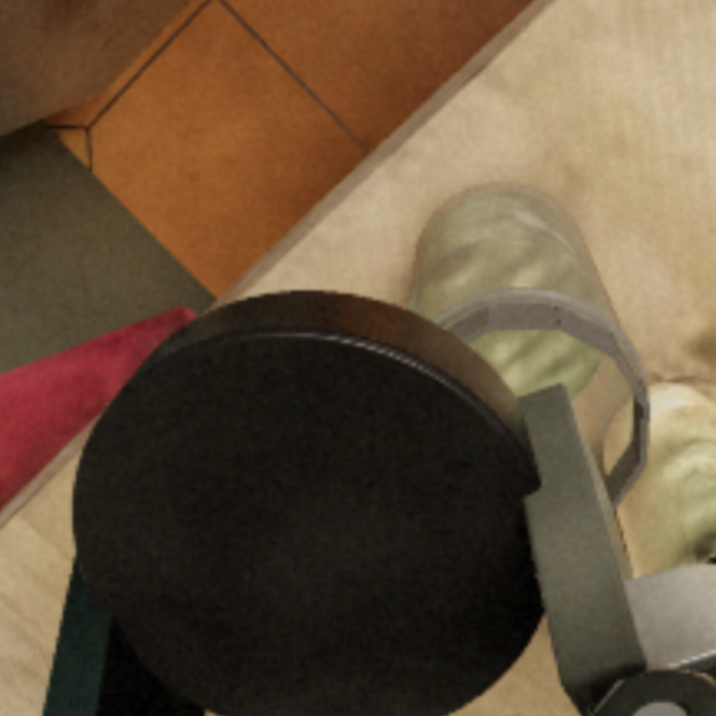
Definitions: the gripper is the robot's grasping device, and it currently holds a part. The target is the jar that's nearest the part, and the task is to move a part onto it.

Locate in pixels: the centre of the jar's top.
[524, 441]
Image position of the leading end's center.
[321, 503]
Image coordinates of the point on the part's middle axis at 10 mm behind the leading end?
[308, 549]
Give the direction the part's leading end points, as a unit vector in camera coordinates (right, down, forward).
[0.04, -0.20, 0.98]
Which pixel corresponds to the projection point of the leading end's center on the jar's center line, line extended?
[549, 649]
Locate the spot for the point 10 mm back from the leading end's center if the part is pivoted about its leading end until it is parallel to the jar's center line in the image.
[309, 551]
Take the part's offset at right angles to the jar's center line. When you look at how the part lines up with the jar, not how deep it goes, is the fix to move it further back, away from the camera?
Yes
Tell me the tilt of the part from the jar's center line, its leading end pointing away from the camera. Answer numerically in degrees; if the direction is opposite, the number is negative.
1
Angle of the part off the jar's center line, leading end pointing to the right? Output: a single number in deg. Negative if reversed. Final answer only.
1
